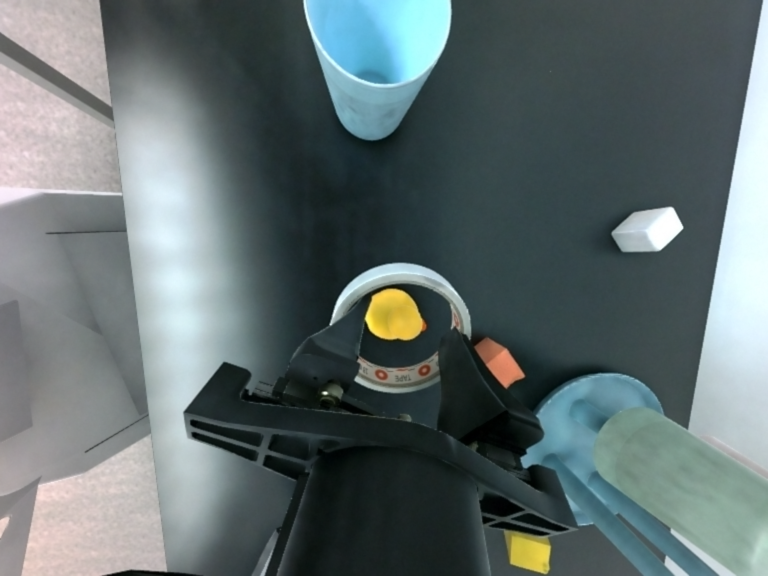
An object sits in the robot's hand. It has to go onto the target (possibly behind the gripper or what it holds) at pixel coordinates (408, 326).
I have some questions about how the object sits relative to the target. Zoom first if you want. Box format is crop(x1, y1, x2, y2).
crop(310, 240, 500, 430)
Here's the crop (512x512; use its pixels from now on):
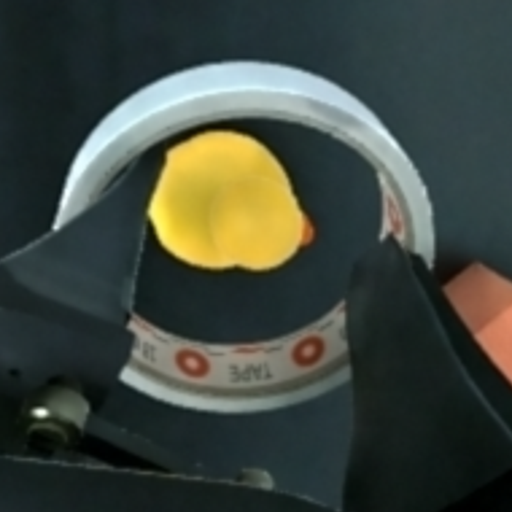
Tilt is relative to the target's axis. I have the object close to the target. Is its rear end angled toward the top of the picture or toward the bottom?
Bottom
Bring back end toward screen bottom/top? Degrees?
Toward screen top, 17°
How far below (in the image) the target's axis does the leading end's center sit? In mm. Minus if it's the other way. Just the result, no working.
-7
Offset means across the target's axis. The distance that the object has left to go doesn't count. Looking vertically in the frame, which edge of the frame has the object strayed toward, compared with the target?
The top edge
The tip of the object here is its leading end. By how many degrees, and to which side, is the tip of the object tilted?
5° to the right
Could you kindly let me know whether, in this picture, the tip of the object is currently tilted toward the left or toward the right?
The tip is tilted toward the right.
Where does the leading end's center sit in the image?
(237,228)
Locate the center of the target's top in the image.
(266,233)
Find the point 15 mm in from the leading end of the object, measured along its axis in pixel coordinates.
(243,262)
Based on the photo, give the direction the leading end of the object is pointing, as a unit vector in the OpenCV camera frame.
[-0.04, -0.40, 0.92]
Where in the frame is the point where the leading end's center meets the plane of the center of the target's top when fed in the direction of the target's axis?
(226,211)
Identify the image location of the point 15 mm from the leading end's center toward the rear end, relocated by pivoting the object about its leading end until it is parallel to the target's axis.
(249,245)
